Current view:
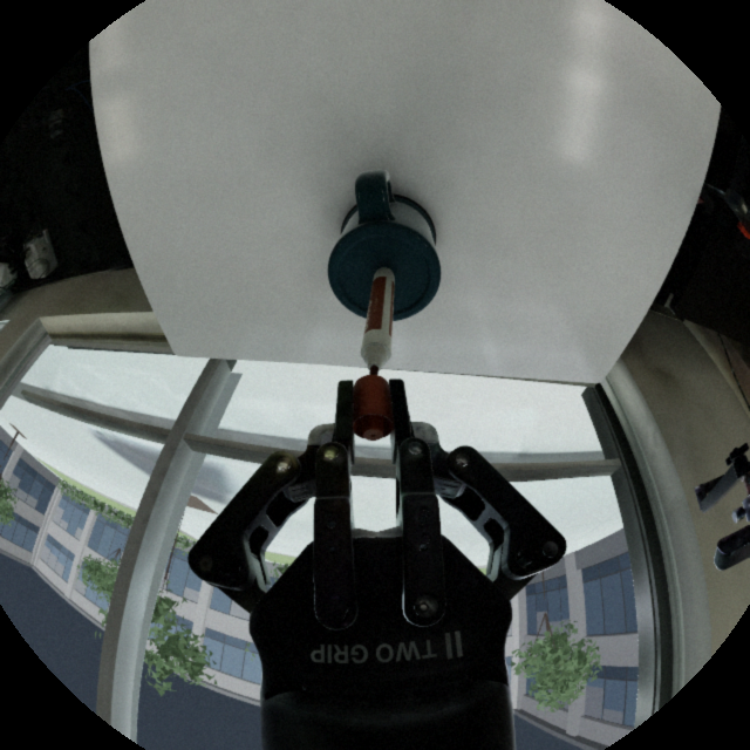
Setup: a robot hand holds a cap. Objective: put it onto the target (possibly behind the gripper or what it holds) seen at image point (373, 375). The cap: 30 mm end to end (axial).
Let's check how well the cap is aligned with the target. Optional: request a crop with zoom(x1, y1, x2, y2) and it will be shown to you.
zoom(290, 340, 410, 460)
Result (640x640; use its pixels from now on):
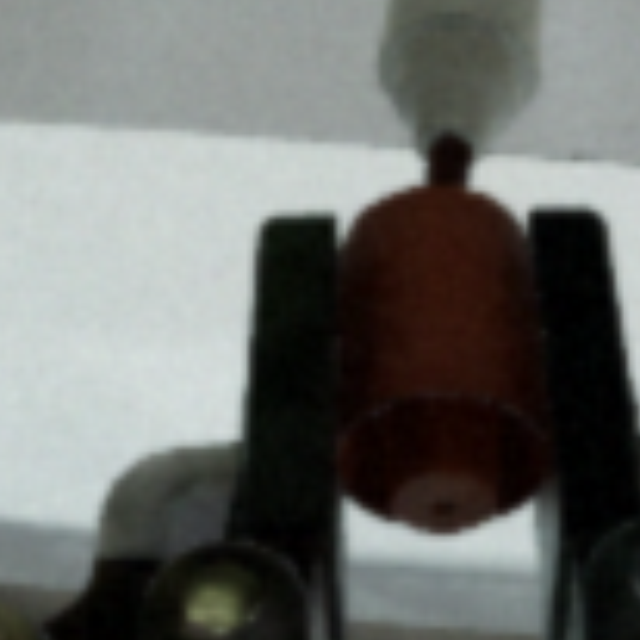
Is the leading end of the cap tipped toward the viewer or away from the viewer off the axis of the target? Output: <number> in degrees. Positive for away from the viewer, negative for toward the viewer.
5
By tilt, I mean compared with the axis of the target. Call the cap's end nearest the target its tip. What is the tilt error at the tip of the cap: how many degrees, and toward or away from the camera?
5° away from the camera
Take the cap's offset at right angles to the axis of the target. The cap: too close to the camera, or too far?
Too close
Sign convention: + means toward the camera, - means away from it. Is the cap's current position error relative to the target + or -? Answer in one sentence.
The error is +.
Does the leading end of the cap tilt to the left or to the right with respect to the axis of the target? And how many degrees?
6 degrees left
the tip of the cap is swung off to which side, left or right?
left
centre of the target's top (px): (445, 189)
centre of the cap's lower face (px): (435, 252)
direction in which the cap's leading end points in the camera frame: [-0.03, -0.67, 0.74]
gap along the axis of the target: 9.8 mm
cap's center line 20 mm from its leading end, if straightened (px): (416, 423)
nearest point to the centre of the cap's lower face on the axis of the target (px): (437, 263)
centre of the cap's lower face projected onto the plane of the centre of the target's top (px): (443, 179)
